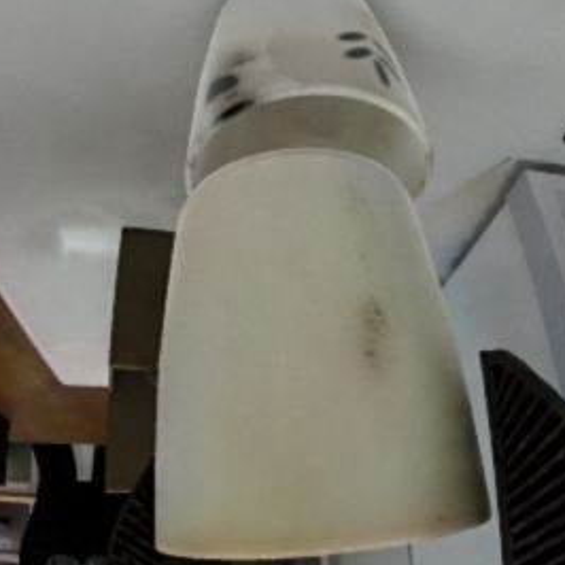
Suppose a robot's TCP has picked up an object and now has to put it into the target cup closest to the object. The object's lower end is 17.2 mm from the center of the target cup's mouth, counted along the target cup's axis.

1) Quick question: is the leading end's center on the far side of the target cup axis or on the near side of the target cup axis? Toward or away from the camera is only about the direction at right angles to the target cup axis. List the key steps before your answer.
Leading end at [294, 213], target cup at [311, 184]
Gap along the axis ≈ 17.2 mm
Pushed straight in, it lands at [291, 169]
Its miss has a component of 16.5 px to the near side
Scale that way ≈ 2.02 px/mm
Offset = 16.5 / 2.02 = 8.2 mm
So: near side

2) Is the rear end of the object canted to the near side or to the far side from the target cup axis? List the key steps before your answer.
If it were straight, the object would be seen about 53° from end-on
It's seen about 59° from end-on
Its rear end leans 59 - 53 = 6° to the far side, so its leading end points to the near side
So: far side

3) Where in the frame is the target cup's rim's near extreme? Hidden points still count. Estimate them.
[304, 95]

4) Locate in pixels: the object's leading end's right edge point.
[403, 203]

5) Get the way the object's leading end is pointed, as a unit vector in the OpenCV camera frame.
[-0.09, -0.93, 0.35]

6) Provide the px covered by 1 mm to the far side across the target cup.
2.0

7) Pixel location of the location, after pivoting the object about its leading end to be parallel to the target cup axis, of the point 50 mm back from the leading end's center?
[307, 375]
